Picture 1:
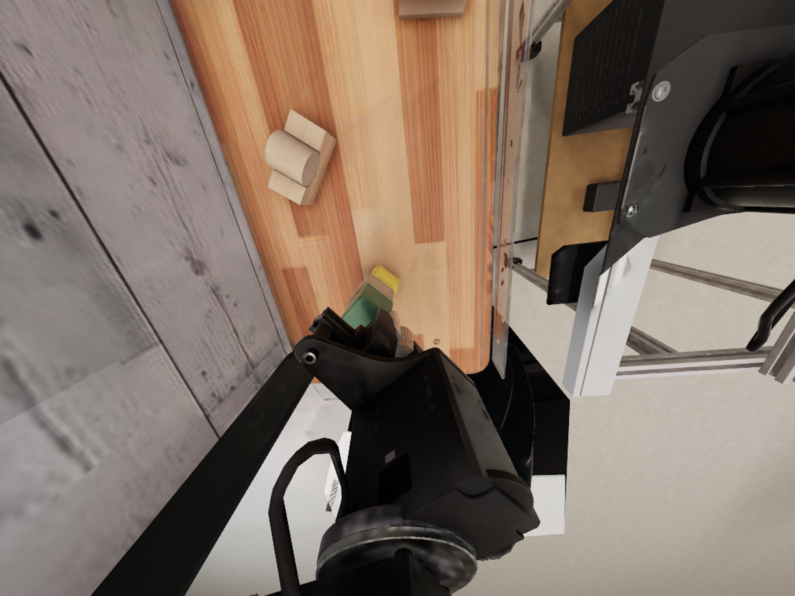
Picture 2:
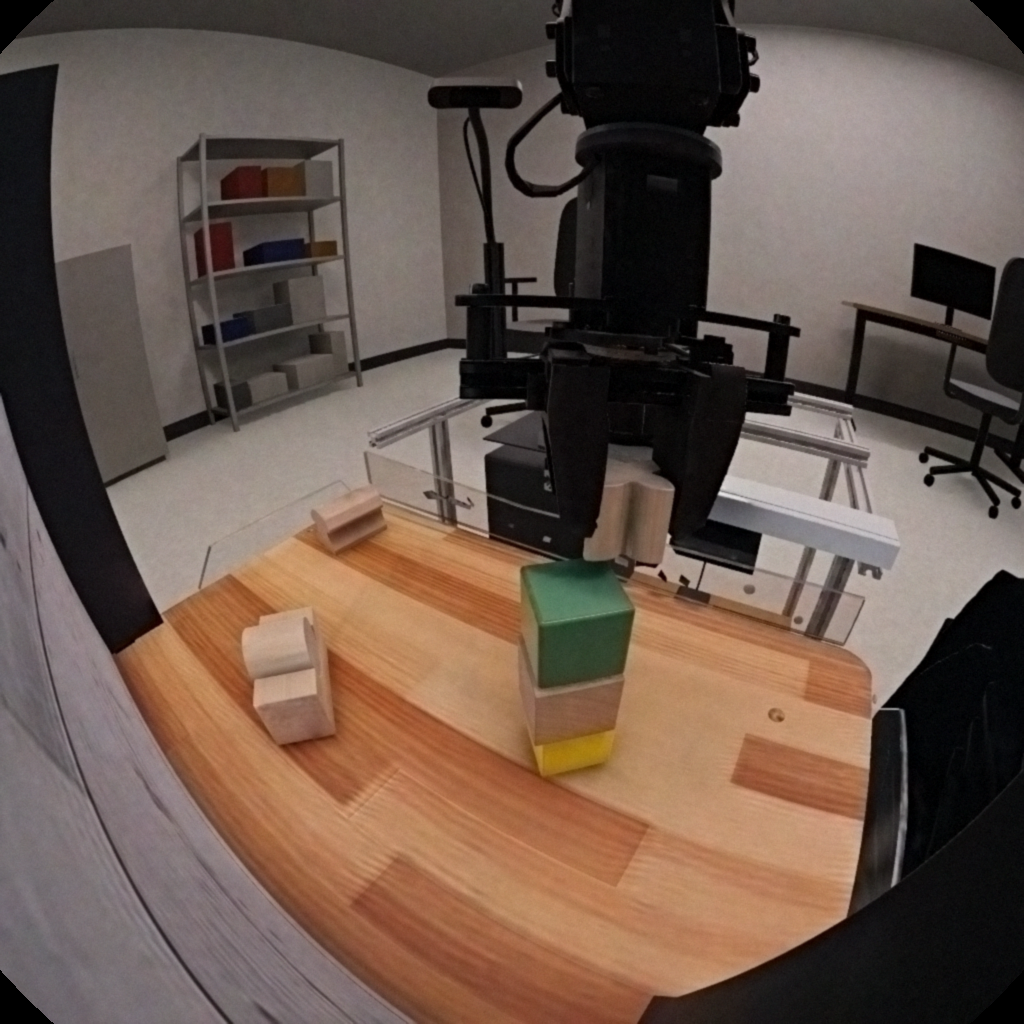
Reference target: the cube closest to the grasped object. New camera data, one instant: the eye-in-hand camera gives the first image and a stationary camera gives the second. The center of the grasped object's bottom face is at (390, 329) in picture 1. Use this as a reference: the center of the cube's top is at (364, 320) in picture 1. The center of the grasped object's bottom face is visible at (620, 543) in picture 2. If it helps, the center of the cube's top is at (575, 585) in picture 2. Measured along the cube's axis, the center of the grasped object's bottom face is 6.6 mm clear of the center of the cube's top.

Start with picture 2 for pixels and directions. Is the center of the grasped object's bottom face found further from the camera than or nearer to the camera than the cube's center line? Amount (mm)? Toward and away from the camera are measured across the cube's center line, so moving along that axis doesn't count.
Further, 15.3 mm

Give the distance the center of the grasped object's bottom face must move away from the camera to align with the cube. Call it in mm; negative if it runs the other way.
-15.3

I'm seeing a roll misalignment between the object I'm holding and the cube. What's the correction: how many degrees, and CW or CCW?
16° CCW

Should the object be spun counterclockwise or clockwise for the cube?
Counterclockwise

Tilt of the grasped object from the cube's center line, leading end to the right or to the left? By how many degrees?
Left, 1 deg

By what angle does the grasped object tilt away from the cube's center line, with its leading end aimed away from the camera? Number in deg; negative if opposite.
-3
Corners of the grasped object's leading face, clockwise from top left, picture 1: (366, 325), (394, 308), (413, 333), (386, 349)
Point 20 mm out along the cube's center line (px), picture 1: (359, 334)
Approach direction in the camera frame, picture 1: [0.04, -0.39, 0.92]
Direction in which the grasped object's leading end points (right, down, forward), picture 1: [-0.02, -0.38, 0.92]
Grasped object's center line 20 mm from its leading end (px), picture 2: (627, 485)
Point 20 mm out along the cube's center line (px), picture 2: (578, 528)
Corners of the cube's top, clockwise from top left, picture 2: (519, 564), (604, 553), (637, 608), (539, 625)
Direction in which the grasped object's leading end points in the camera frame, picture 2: [0.00, 0.90, 0.44]
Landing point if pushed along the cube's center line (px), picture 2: (619, 560)
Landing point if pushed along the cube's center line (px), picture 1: (391, 325)

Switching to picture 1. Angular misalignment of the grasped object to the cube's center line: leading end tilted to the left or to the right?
Left
